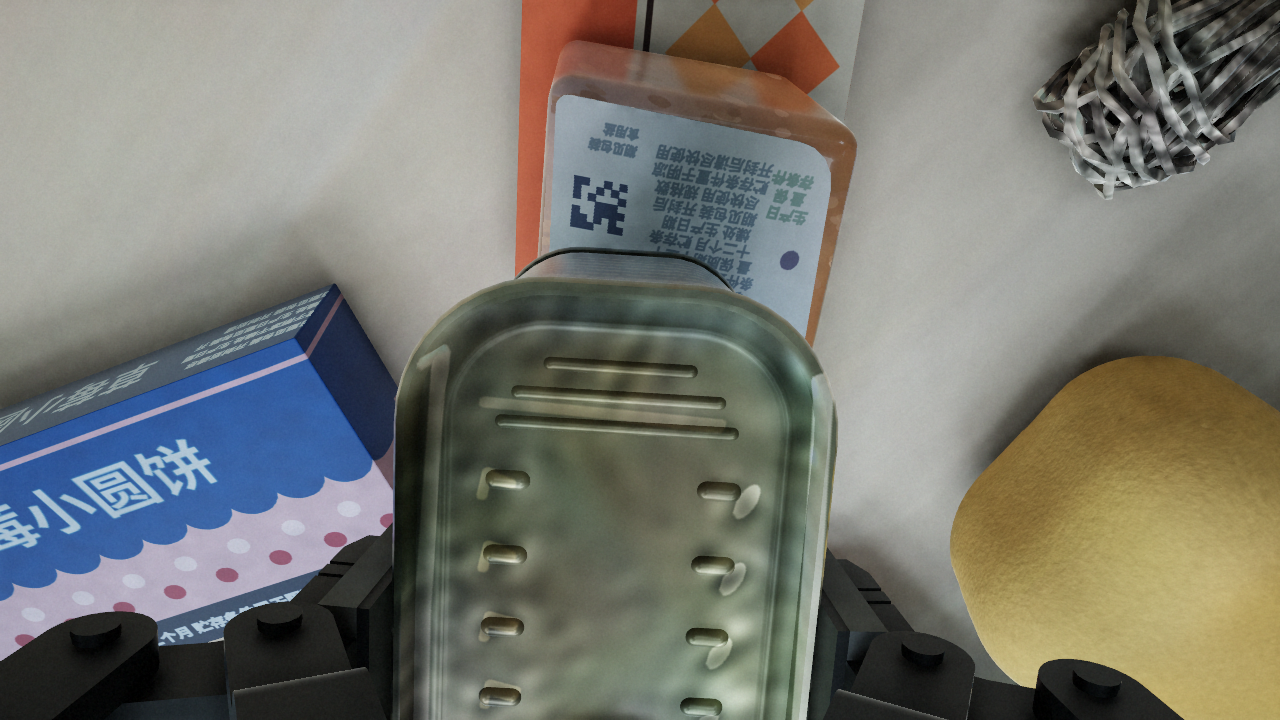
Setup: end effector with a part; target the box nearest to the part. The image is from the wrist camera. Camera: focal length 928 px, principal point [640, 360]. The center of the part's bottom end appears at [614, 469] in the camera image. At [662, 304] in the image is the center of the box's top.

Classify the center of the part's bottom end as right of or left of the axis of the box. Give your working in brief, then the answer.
Leading end at [614, 469], box at [662, 304]
Gap along the axis ≈ 85.0 mm
Pushed straight on, it lands at [624, 304]
Its miss has a component of 38.0 px left
Scale that way ≈ 3.34 px/mm
Offset = 38.0 / 3.34 = 11.4 mm
So: left
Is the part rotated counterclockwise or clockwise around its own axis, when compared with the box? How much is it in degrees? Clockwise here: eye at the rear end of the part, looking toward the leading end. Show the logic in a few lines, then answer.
Across its leading end, its midline runs from [494, 462] to [733, 476]
Matched to the box, that would run from [494, 460] to [732, 478]
So it's rolled about 1° counterclockwise
So: counterclockwise, 1°
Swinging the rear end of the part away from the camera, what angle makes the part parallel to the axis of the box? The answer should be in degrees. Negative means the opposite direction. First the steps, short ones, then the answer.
Leading end at [614, 469]
50 mm back along its center line: [608, 563]
If it were straight, that would be at [603, 638]
The difference has a component of 66.0 px toward the camera
At about 4.47 px/mm, that's 66.0 / 4.47 = 14.8 mm
Its rear end leans asin(14.8 / 50) = 17° that way, so its leading end points away from the camera
So: 17
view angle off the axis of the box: 25°
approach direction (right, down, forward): [0.01, -0.48, 0.88]
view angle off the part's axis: 18°
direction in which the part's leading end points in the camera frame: [-0.01, -0.20, 0.98]
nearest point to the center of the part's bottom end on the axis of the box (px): [666, 469]
